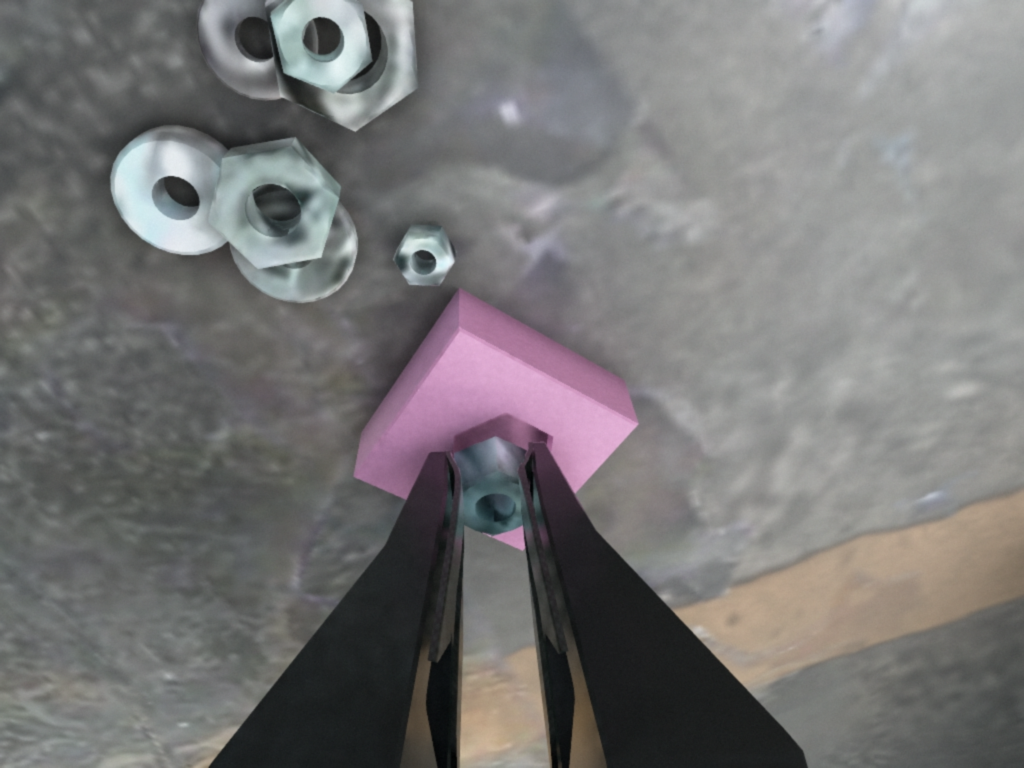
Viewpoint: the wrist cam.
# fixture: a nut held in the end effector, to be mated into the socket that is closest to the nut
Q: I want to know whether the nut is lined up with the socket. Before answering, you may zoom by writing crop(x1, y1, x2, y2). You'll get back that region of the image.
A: crop(360, 310, 570, 520)
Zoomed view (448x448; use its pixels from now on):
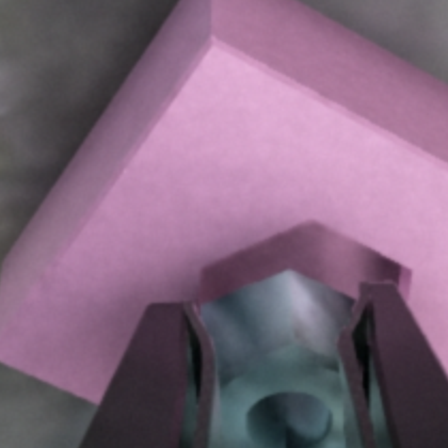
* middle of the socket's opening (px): [302, 317]
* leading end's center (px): [284, 335]
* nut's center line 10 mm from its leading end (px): [288, 413]
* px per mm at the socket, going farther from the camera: 8.0
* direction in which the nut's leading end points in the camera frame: [-0.06, -0.62, 0.78]
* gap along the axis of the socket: 2.6 mm
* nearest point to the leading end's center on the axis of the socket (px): [303, 335]
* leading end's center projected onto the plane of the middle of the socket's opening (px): [283, 317]
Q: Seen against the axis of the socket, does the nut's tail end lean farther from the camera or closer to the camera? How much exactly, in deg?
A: farther, 5 deg
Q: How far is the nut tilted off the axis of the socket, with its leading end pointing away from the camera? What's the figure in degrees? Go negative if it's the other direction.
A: -5
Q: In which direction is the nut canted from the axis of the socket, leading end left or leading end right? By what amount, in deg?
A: 0 deg
